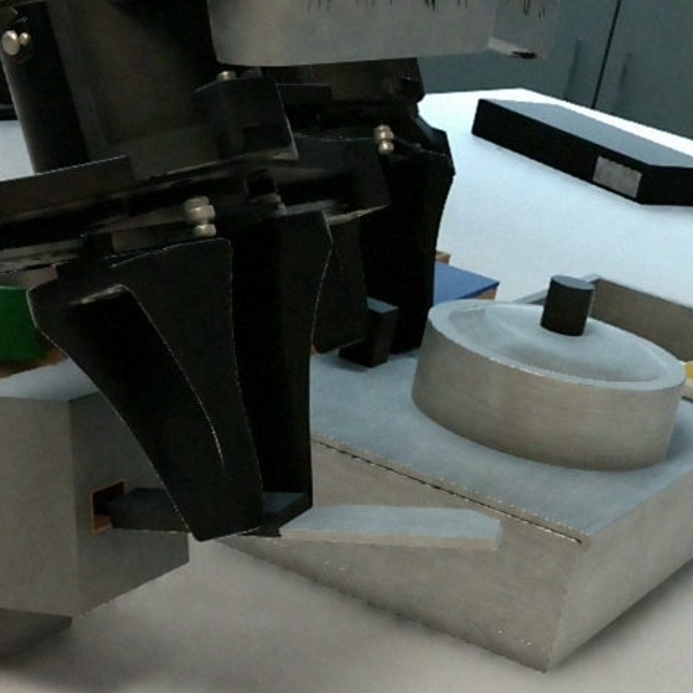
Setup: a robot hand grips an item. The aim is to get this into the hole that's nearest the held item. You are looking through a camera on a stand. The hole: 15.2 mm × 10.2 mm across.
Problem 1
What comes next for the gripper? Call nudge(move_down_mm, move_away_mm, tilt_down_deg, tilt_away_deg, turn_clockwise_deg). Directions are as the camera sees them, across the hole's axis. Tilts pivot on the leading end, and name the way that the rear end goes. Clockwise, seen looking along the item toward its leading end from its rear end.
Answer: nudge(-0.3, 2.2, 2, 16, 11)

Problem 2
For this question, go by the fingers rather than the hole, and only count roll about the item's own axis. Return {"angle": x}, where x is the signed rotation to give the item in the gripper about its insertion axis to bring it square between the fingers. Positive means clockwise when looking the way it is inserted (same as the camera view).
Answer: {"angle": 11}

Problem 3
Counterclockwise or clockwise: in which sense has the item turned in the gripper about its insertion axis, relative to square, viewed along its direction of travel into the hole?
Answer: Counterclockwise

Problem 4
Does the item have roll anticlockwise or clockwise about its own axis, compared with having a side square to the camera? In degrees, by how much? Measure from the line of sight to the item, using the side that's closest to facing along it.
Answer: 26 deg anticlockwise

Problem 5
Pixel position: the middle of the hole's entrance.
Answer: [109, 505]

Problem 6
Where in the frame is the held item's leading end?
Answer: [124, 508]

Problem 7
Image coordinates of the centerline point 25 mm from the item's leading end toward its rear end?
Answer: [190, 511]

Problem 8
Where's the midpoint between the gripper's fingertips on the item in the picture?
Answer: [258, 526]

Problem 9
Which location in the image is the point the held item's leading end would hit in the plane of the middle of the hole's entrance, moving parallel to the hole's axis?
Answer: [104, 506]
